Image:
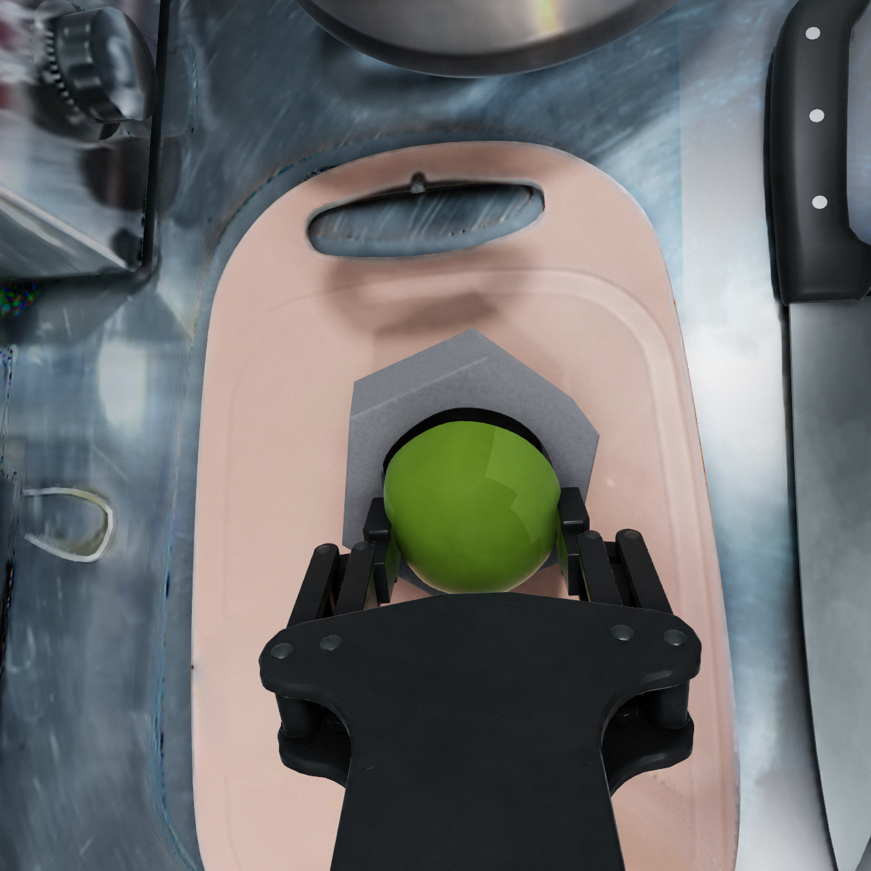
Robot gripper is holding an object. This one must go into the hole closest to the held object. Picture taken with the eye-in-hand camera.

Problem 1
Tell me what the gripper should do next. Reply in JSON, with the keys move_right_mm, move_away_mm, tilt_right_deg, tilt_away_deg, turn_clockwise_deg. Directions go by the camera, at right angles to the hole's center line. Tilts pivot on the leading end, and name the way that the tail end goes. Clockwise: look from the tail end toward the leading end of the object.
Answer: {"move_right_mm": -0.4, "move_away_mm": -0.5, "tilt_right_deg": 11, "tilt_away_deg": -3, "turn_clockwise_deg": 0}
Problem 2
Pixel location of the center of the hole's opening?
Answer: (468, 492)
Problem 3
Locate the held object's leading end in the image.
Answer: (472, 502)
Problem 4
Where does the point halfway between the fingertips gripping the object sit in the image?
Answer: (475, 521)
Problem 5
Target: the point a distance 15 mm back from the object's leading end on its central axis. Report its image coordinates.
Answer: (469, 531)
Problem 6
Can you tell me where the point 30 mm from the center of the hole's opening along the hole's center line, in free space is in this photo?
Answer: (480, 544)
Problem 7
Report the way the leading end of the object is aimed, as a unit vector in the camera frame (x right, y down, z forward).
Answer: [0.11, -0.47, 0.88]
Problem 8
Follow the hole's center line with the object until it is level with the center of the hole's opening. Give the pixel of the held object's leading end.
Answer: (470, 493)
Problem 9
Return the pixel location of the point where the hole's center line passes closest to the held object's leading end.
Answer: (470, 501)
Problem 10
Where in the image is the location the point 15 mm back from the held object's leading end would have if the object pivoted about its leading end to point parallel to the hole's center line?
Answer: (478, 527)
